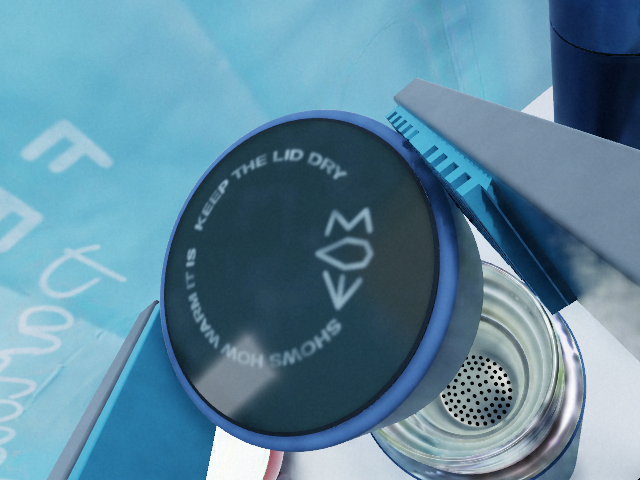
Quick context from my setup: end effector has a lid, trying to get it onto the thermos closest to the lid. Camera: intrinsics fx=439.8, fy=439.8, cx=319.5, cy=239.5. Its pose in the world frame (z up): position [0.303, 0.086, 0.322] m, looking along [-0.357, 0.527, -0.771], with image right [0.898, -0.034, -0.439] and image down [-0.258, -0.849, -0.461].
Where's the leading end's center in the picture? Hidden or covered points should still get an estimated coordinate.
(343,286)
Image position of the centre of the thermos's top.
(440,348)
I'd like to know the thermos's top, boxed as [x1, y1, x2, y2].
[344, 254, 559, 465]
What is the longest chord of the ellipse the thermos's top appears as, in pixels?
215 px
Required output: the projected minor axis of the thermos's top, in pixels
208 px
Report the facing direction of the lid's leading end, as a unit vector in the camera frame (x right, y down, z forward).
[0.47, 0.23, 0.85]
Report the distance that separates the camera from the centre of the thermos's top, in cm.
11.7 cm
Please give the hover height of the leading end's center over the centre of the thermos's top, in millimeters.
22.8 mm
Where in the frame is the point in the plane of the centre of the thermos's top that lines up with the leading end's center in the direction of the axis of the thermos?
(376,317)
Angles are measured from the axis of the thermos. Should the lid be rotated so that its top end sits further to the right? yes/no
yes
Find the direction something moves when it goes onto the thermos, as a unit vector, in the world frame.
[0.00, 0.00, -1.00]
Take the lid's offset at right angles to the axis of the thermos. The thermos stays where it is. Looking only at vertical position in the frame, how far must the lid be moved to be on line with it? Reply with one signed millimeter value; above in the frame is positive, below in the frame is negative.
-10.8 mm
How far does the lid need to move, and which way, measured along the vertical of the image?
10.8 mm toward the bottom
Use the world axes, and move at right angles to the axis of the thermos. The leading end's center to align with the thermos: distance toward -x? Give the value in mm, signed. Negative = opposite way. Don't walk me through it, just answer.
-15.9
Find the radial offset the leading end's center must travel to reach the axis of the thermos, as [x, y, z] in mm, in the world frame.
[15.9, -11.4, 0.0]
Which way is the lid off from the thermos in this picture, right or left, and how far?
Left, 16.4 mm
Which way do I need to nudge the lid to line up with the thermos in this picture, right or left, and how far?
Right, 16.4 mm
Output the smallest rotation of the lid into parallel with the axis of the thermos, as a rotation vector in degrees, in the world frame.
[-14, 3, 0]
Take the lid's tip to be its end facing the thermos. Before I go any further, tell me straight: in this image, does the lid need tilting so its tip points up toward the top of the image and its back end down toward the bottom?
No
